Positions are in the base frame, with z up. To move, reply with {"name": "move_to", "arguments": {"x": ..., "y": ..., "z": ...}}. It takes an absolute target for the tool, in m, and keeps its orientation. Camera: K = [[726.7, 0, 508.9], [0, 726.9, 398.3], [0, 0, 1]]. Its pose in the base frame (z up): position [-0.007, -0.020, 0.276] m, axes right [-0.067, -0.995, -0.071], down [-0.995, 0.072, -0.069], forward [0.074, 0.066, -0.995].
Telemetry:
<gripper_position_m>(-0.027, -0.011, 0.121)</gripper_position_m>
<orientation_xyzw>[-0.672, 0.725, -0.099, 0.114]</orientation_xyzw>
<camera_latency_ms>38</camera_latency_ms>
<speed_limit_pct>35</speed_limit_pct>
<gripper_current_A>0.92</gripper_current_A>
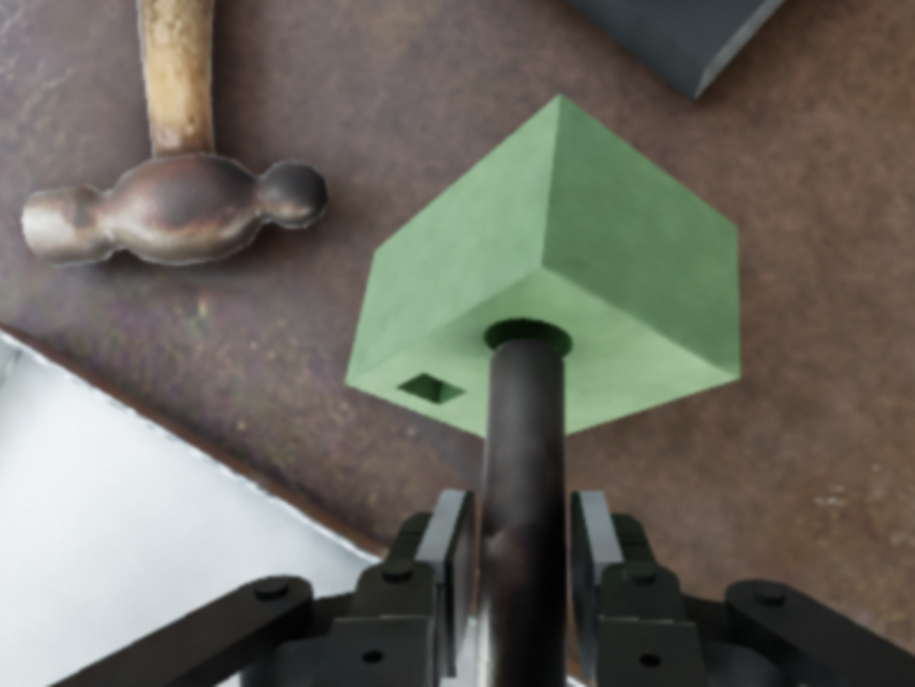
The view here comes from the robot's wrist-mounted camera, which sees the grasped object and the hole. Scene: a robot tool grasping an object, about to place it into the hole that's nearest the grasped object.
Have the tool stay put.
{"name": "move_to", "arguments": {"x": -0.027, "y": -0.011, "z": 0.121}}
